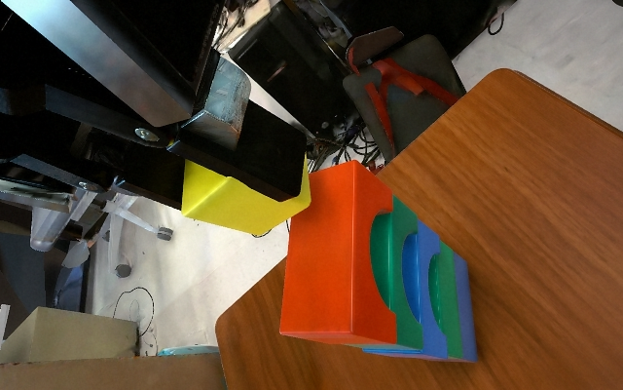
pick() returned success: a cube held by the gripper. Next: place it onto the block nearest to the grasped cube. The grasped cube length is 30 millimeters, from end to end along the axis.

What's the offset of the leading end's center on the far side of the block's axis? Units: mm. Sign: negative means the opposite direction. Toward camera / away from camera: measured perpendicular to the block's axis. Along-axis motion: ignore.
15.2
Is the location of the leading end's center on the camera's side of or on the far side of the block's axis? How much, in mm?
15.2 mm to the far side
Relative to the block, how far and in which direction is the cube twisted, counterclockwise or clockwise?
It's twisted 9° counterclockwise.
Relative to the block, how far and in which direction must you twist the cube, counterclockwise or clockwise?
Twist it 9° clockwise.
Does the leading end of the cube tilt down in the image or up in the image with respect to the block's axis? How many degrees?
9° up
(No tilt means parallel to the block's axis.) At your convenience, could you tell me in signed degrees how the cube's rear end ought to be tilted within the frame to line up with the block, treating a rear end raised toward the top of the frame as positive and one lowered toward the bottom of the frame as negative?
+9°
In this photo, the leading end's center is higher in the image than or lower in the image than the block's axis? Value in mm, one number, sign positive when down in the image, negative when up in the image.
-11.3
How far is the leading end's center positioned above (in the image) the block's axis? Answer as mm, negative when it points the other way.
11.3
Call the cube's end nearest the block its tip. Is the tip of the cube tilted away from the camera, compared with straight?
No
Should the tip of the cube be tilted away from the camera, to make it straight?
Yes
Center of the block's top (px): [318, 243]
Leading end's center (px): [281, 185]
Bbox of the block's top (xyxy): [277, 157, 355, 335]
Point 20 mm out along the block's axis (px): [280, 224]
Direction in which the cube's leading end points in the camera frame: [0.73, 0.27, 0.63]
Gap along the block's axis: 14.3 mm
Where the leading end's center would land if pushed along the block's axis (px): [306, 200]
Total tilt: 10°
